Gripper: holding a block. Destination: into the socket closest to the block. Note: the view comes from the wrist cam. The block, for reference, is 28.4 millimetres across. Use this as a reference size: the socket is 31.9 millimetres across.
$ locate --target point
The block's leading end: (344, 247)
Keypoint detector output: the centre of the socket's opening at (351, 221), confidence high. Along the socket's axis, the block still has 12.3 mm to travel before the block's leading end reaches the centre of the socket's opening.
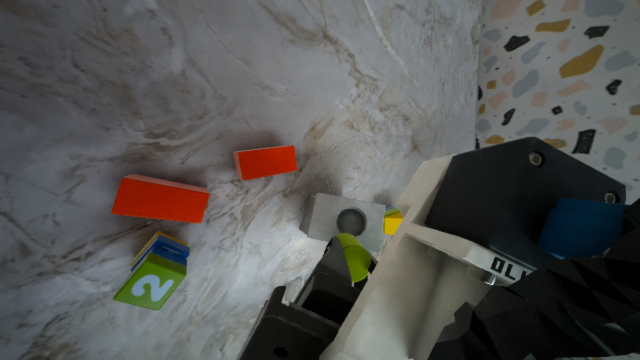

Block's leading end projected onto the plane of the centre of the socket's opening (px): (344, 247)
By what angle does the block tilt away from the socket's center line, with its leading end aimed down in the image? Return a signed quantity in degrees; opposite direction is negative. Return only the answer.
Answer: -16
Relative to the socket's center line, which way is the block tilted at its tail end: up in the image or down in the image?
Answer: Down
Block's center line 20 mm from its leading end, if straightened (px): (345, 248)
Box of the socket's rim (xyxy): [336, 206, 367, 237]
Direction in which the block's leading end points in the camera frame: [-0.05, 0.02, 1.00]
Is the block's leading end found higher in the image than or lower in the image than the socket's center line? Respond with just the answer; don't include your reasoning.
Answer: Lower
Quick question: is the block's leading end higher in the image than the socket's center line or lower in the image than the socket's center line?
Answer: Lower
